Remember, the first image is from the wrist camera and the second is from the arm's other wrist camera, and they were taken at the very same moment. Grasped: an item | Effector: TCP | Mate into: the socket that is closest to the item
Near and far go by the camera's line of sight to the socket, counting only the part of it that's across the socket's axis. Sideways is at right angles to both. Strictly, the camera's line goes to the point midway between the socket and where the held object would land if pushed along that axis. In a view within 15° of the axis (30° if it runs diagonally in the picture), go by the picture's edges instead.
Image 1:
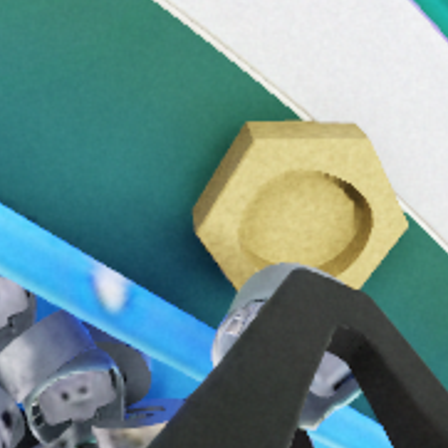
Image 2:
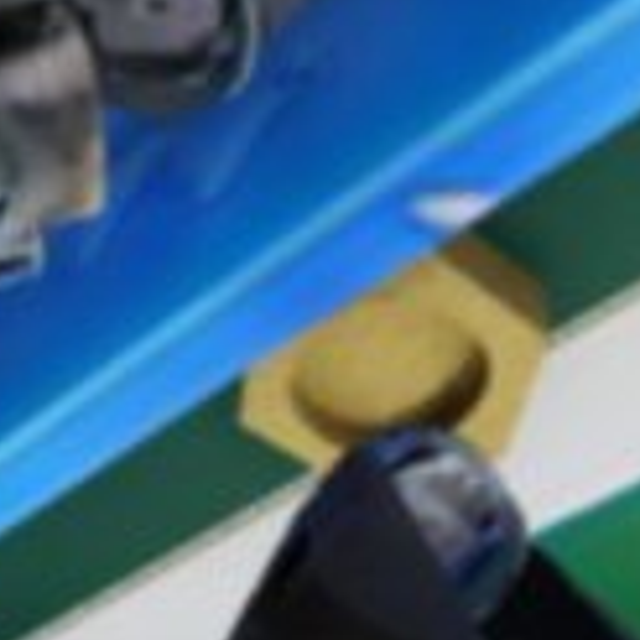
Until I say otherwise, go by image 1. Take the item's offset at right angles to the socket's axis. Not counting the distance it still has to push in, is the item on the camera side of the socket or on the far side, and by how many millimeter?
On the camera side, 4.1 mm.
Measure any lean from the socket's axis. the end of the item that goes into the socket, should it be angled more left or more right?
left
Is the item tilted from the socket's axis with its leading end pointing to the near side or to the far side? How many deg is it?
Far side, 14°
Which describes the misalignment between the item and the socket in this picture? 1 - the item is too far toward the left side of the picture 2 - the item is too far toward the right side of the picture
1
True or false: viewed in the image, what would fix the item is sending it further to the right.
True
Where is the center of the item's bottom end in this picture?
(303, 329)
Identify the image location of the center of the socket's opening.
(307, 229)
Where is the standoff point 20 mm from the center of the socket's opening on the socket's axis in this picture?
(327, 274)
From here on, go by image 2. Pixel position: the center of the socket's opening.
(388, 383)
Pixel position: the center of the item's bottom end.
(407, 520)
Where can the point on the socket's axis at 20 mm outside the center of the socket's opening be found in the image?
(388, 471)
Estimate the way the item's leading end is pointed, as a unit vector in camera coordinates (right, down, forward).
[-0.14, -0.49, 0.86]
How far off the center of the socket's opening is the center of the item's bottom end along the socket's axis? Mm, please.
38.3 mm
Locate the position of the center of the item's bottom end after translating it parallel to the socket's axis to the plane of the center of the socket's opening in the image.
(403, 339)
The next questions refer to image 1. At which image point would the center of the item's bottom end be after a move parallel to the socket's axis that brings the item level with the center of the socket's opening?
(268, 229)
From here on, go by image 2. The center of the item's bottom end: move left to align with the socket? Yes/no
Yes
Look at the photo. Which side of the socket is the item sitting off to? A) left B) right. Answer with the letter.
B
